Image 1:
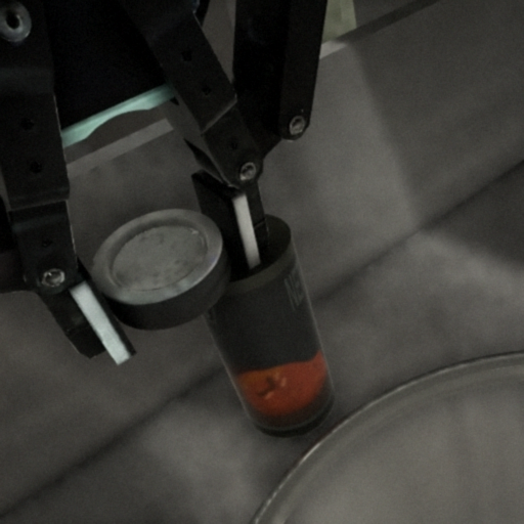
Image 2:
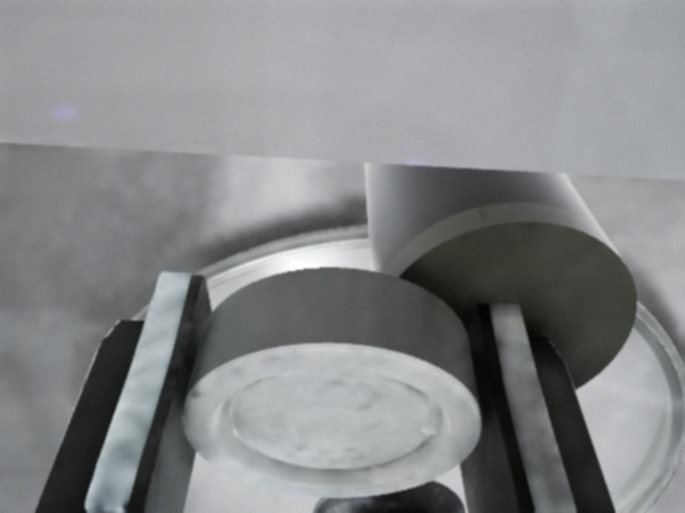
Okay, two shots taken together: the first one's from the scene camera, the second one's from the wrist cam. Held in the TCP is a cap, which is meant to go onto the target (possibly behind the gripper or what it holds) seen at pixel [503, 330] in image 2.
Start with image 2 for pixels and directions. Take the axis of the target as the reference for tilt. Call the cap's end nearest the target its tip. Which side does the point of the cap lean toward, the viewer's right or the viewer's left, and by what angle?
The viewer's right, 3°

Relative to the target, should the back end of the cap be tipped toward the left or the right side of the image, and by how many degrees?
Toward the right side, 3 degrees

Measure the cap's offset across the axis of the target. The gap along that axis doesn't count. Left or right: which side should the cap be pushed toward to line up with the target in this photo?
right

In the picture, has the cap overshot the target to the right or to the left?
It has overshot to the left.

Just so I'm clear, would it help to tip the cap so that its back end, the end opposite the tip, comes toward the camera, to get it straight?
Yes

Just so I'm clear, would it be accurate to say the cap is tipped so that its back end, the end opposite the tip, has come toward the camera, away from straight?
No
